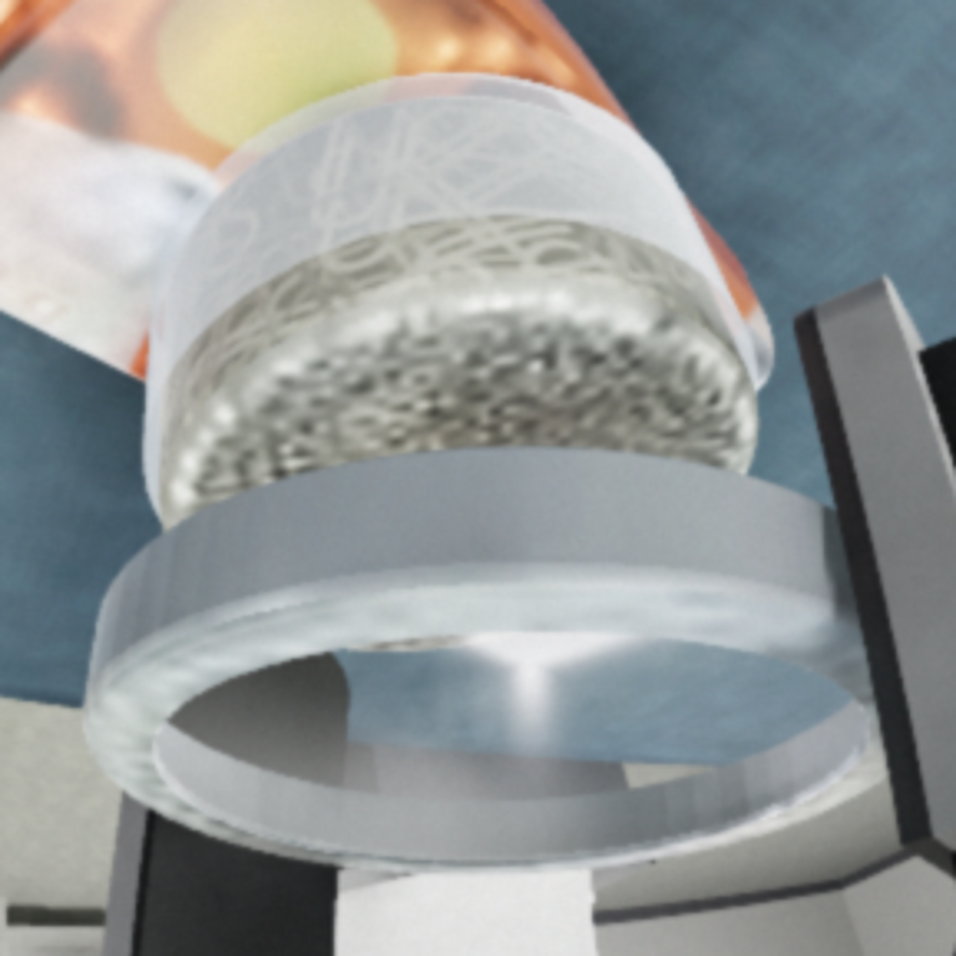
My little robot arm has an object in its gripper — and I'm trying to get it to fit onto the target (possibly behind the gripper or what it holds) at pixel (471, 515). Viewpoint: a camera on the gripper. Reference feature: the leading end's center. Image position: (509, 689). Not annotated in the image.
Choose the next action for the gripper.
Tilt the object's rear end 10.2° right, pivoting on its leading end. Shift the object 4.9 mm to the far side. Then guide it straight on.
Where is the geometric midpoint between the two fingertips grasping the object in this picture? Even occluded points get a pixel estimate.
(512, 538)
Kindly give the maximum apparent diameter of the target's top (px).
606 px
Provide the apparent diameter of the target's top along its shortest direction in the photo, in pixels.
353 px
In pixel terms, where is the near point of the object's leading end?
(453, 445)
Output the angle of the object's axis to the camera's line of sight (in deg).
67.1°
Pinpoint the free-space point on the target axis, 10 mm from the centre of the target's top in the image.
(492, 609)
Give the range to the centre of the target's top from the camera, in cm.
9.0 cm
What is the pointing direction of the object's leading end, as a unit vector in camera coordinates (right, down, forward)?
[-0.08, -0.85, 0.52]
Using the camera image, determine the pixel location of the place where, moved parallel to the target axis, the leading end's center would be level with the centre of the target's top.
(463, 485)
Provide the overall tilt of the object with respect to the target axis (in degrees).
10.2°
